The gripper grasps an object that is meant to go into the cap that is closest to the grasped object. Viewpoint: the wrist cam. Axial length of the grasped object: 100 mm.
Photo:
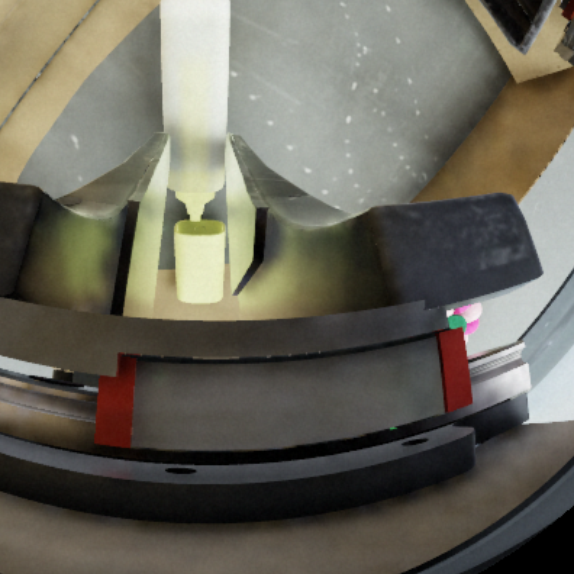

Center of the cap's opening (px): [199, 227]
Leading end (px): [195, 220]
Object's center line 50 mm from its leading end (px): [195, 124]
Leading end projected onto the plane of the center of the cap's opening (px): [195, 233]
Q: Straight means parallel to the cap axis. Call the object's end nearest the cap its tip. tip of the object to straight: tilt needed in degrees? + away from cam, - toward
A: -16.2°
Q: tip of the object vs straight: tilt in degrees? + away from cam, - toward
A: +16.2°
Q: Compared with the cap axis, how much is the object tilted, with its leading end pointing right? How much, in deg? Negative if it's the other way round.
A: -0.5
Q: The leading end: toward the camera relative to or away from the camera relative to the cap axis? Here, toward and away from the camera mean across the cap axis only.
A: Toward
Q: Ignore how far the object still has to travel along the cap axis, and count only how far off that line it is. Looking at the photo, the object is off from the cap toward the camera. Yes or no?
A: Yes
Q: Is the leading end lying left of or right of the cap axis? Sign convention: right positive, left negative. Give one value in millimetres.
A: -2.1
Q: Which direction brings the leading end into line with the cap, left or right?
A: Right
